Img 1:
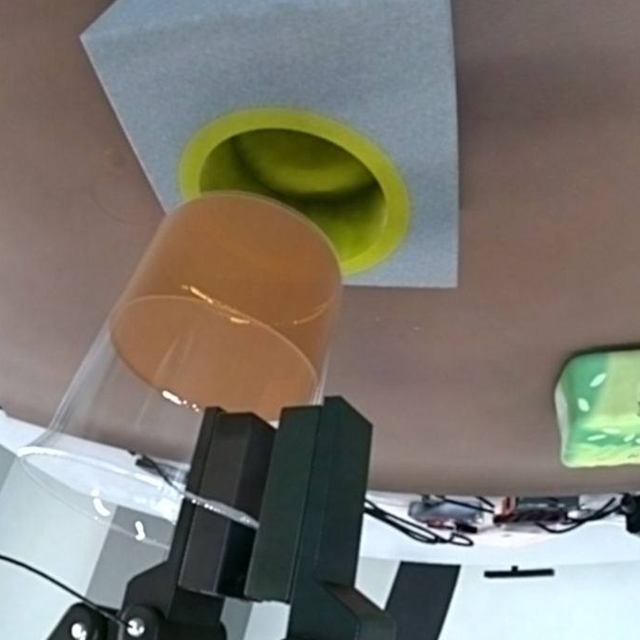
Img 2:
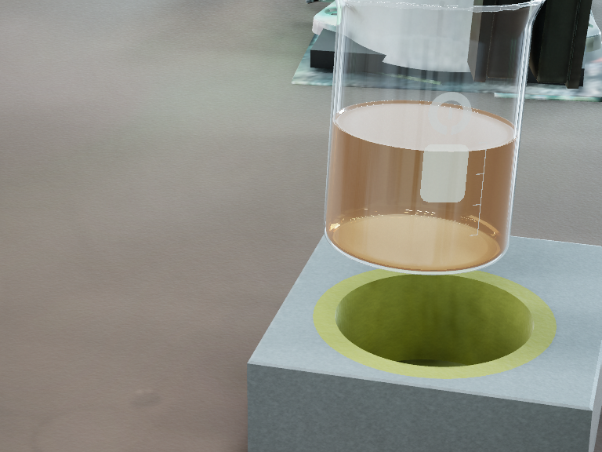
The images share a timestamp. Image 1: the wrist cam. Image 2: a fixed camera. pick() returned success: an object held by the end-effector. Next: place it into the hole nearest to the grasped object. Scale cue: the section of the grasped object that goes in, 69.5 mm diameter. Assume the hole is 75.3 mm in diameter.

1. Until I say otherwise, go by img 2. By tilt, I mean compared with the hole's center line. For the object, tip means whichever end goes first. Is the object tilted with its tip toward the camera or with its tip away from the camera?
It's tilted 5° with its tip toward the camera.

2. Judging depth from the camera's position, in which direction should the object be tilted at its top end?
Toward the camera's position

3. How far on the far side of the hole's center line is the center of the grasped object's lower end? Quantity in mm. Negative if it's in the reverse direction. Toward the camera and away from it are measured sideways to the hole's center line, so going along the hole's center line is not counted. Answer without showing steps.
+2

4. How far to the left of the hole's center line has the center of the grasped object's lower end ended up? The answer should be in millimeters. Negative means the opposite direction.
+8

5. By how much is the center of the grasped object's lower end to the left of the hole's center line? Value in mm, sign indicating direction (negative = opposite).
+8

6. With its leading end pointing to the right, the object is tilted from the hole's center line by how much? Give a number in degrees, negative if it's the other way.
-2

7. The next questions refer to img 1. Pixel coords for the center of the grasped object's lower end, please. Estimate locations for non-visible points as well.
[250, 260]

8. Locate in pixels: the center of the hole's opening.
[290, 205]

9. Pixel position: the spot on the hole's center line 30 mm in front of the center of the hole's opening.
[272, 265]

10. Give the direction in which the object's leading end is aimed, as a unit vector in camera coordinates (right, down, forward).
[0.22, -0.63, 0.74]

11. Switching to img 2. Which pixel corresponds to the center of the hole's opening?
[434, 317]

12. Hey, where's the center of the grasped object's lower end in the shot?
[415, 245]

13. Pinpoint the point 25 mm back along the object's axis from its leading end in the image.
[420, 181]

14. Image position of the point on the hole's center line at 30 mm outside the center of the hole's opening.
[437, 246]

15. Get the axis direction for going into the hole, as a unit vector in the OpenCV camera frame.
[-0.01, 0.91, 0.42]

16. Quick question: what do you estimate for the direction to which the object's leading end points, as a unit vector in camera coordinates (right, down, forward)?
[-0.06, 0.94, 0.33]

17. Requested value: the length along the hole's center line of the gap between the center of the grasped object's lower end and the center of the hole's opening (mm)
29

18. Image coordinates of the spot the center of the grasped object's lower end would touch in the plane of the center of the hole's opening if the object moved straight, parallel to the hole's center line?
[412, 313]

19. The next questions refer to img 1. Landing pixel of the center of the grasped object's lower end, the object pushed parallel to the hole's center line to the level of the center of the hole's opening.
[269, 203]

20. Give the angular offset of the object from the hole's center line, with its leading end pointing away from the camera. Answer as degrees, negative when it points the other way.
+6

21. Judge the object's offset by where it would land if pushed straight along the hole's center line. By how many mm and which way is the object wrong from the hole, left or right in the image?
8 mm left

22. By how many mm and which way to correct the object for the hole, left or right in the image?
8 mm right
